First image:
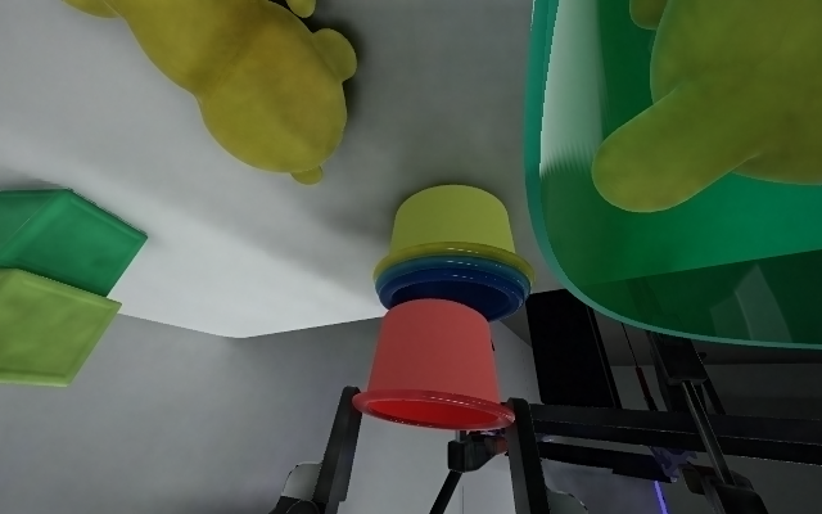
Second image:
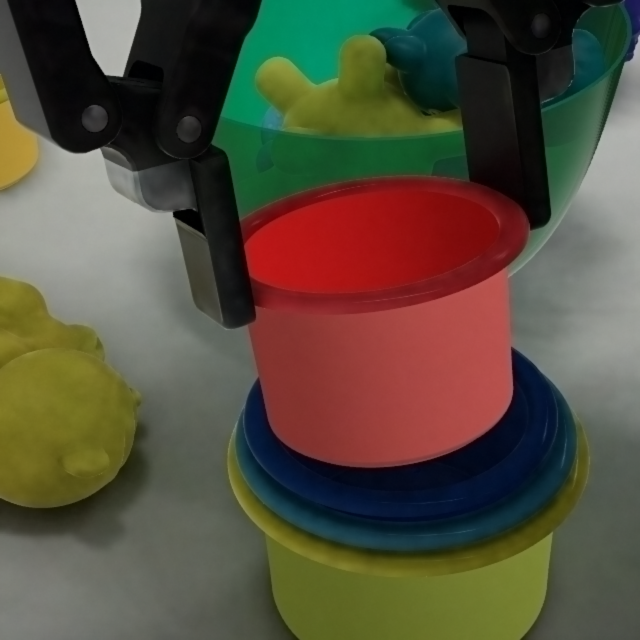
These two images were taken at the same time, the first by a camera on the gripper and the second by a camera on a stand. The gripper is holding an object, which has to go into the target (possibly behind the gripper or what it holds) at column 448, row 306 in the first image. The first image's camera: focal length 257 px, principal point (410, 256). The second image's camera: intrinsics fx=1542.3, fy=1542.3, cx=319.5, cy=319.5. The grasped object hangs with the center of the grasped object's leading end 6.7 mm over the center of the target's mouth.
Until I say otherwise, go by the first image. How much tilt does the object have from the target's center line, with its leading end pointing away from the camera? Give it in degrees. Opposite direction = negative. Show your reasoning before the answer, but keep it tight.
If it were straight, the object would be seen about 74° from end-on
It's seen about 64° from end-on
Its rear end leans 74 - 64 = 10° closer to the camera, so its leading end points farther from the camera
=> 10
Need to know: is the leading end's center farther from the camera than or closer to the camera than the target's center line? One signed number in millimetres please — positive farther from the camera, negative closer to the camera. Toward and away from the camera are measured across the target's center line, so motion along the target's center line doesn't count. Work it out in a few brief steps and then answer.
The first image: leading end at (434, 323), target at (448, 306)
The second image: leading end at (390, 408), target at (399, 402)
Let g be the gap along the axis, d the offset away from the first image's camera, and s the offset to the right in the first image
s ≈ -7.2 mm
In the first image it looks 9.0 mm out along the axis: 0.94 g + 0.34 d + 0.01 s = 9.0
In the second image it looks -1.2 mm out along the axis: 0.79 g - 0.53 d + 0.31 s = -1.2
Solving: g = 6.7 mm, d = 8.1 mm
=> 8.1
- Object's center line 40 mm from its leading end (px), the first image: (431, 407)
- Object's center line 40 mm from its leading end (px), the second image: (369, 248)
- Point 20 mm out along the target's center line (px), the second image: (398, 333)
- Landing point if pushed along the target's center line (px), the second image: (391, 431)
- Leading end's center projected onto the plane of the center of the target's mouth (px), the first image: (435, 311)
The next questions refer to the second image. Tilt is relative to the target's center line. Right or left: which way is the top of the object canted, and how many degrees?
Left, 6 degrees
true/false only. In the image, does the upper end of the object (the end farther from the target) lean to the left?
true
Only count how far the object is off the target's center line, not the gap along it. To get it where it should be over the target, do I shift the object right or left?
right
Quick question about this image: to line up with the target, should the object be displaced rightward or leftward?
It should be displaced rightward.
